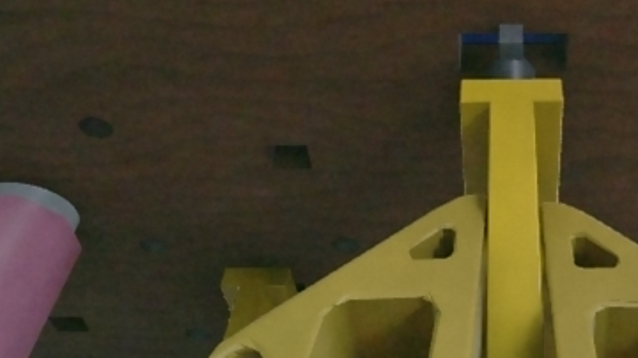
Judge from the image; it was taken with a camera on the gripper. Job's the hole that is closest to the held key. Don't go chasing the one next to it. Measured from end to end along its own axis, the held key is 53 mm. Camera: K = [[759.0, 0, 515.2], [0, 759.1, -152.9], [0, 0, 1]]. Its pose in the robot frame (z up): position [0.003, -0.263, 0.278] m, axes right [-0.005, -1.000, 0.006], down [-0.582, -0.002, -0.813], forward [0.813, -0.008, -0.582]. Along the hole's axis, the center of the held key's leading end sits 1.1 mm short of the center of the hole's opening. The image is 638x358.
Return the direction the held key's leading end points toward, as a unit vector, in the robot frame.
[1.00, 0.01, -0.07]

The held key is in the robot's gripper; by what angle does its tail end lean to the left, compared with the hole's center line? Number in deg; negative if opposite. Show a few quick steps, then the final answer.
Leading end at (510, 58)
30 mm back along its center line: (512, 232)
If it were straight, that would be at (510, 238)
The difference has a component of 2.5 px to the right
At about 7.6 px/mm, that's 2.5 / 7.6 = 0.3 mm
Its tail end leans asin(0.3 / 30) = 1° that way, so its leading end points to the left
So: -1

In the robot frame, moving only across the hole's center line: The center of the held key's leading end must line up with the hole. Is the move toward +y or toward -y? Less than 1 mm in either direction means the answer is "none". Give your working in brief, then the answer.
Move to the right ≈ 0.5 mm, along [0.00, -1.00, 0.00]
Move away from the viewer ≈ -0.1 mm, along [-0.02, 0.00, -1.00]
y: 0.5 × -1.0 + -0.1 × 0.0 = -0.5 mm
So: none

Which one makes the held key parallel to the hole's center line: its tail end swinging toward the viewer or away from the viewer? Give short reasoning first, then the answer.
If it were straight, the held key would be seen about 50° from end-on
It's seen about 47° from end-on
Its tail end leans 50 - 47 = 3° toward the viewer, so its leading end points away from the viewer
So: Away

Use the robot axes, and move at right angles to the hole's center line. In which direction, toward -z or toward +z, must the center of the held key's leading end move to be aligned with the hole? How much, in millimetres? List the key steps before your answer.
Move to the right ≈ 0.5 mm, along [0.00, -1.00, 0.00]
Move away from the viewer ≈ -0.1 mm, along [-0.02, 0.00, -1.00]
z: 0.5 × 0.0 + -0.1 × -1.0 = 0.1 mm
So: +z, 0.1 mm

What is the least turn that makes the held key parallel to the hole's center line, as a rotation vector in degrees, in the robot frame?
[0, -3, -1]

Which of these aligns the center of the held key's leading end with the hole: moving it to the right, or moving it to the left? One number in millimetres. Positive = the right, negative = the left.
0.5
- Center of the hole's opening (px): (513, 52)
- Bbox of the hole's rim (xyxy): [458, 34, 568, 70]
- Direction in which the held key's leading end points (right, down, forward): [-0.02, -0.52, 0.85]
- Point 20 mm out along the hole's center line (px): (513, 161)
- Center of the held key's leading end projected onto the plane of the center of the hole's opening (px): (510, 53)
